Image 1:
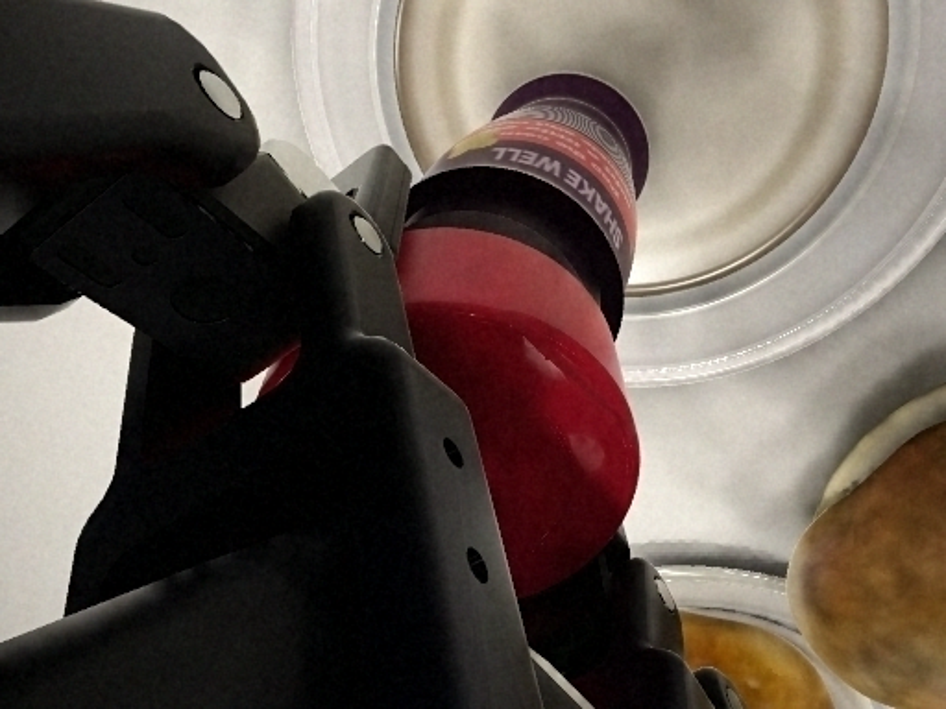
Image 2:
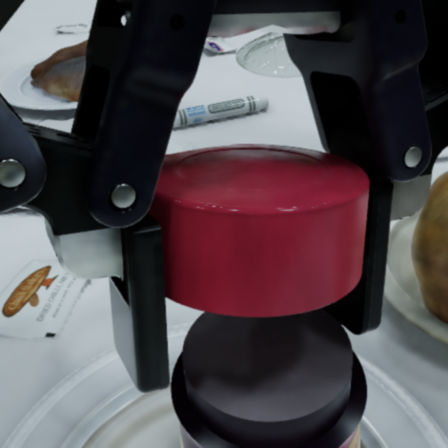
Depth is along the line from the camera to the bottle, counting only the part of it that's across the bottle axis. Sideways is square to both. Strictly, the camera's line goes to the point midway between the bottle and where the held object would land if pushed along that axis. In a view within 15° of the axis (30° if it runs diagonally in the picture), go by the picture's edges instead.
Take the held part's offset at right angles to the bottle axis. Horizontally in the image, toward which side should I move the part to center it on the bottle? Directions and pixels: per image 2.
The right.
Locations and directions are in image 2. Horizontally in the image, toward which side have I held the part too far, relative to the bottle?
The left.
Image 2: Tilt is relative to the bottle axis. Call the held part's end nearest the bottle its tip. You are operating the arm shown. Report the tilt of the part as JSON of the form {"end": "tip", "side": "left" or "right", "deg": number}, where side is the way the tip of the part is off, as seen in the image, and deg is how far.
{"end": "tip", "side": "left", "deg": 3.6}
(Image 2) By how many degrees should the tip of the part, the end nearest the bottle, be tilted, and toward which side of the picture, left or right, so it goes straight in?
3.6° to the right
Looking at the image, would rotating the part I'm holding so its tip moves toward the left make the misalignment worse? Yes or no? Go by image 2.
Yes
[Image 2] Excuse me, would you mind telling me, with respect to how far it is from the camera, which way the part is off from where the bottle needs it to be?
Too far from the camera
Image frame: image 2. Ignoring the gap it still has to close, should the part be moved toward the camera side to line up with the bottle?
Yes
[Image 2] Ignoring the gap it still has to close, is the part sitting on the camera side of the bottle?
No
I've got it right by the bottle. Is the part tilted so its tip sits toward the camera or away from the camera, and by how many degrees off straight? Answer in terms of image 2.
Tip toward the camera, 13.7°
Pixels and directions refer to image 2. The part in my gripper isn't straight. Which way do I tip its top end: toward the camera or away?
Toward the camera.
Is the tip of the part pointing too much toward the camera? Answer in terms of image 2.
Yes
